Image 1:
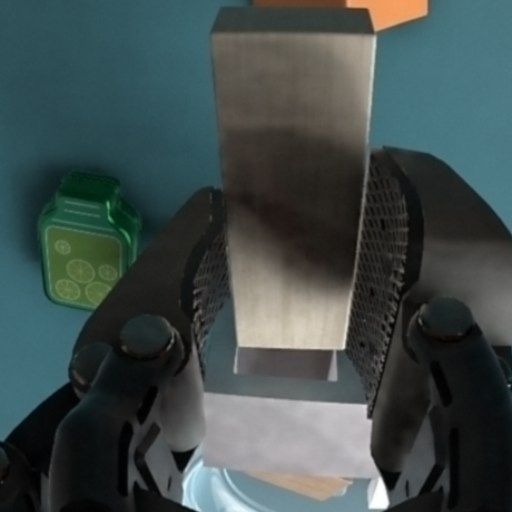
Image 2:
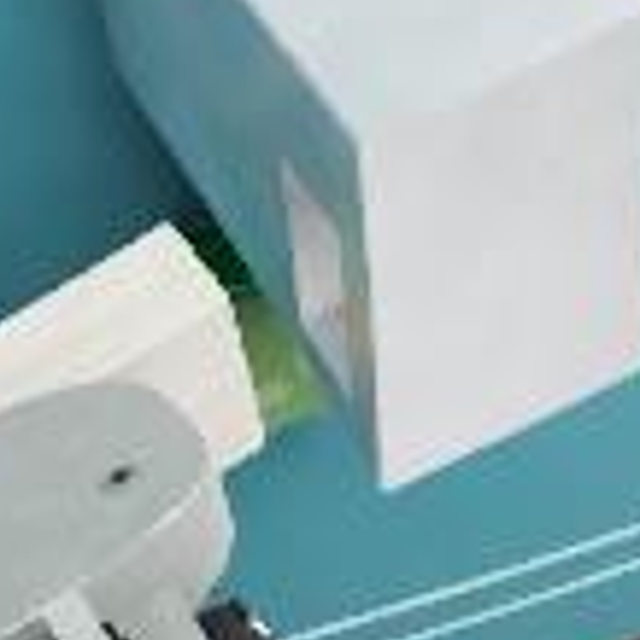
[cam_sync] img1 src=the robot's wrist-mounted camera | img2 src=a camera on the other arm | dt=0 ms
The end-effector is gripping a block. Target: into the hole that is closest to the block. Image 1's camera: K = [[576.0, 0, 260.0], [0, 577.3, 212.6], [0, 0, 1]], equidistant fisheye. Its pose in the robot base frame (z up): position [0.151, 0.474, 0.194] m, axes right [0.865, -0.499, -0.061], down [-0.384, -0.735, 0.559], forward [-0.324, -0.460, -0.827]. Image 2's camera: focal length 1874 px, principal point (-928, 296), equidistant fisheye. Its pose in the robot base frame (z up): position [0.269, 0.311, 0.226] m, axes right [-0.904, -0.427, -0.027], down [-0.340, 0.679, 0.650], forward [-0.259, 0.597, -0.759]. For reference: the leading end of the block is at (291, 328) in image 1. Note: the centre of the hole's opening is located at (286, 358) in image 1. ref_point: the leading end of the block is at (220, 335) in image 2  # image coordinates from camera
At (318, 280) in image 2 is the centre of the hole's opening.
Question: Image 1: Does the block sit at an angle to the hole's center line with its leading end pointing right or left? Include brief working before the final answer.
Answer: Leading end at (291, 328)
50 mm back along its center line: (293, 188)
If it were straight, that would be at (311, 176)
The difference has a component of 16.2 px left
At about 4.37 px/mm, that's 16.2 / 4.37 = 3.7 mm
Its tail end leans asin(3.7 / 50) = 4° that way, so its leading end points right
Answer: right
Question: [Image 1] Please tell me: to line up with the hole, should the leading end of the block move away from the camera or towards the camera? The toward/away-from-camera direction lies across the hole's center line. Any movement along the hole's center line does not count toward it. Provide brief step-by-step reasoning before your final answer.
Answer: Image 1: leading end at (291, 328), hole at (286, 358)
Image 2: leading end at (220, 335), hole at (318, 280)
Let g be the gap along the axis, d the offset away from image 1's camera, and s the offset to the right in image 1
s ≈ 0.3 mm
In image 1 it looks 8.5 mm out along the axis: 0.67 g + 0.75 d = 8.5
In image 2 it looks 13.8 mm out along the axis: 0.97 g + 0.14 d - 0.2 s = 13.8
Solving: g = 14.5 mm, d = -1.6 mm
Answer: away
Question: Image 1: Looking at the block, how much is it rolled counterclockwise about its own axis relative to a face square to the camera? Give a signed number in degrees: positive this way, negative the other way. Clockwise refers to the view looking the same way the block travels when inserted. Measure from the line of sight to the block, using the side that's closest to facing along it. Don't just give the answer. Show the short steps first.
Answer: Across its leading end, its midline runs from (239, 326) to (343, 329)
Square to the camera, that would run from (239, 327) to (343, 329)
So it's rolled about 1° clockwise
Answer: -1
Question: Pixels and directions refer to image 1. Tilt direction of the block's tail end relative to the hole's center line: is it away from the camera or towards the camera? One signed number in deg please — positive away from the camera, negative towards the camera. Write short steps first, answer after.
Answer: If it were straight, the block would be seen about 45° from end-on
It's seen about 38° from end-on
Its tail end leans 45 - 38 = 7° towards the camera, so its leading end points away from the camera
Answer: -7
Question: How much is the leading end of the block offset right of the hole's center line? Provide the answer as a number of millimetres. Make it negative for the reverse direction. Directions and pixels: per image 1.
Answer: 0.3
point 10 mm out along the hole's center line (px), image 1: (289, 335)
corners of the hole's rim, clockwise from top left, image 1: (238, 335), (335, 343), (337, 381), (233, 373)
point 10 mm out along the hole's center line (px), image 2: (248, 312)
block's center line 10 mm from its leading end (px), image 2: (152, 377)
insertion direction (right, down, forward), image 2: [0.85, -0.38, -0.36]
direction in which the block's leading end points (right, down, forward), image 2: [0.81, -0.50, -0.32]
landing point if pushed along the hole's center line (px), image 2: (324, 288)
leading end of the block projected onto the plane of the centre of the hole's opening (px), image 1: (286, 362)
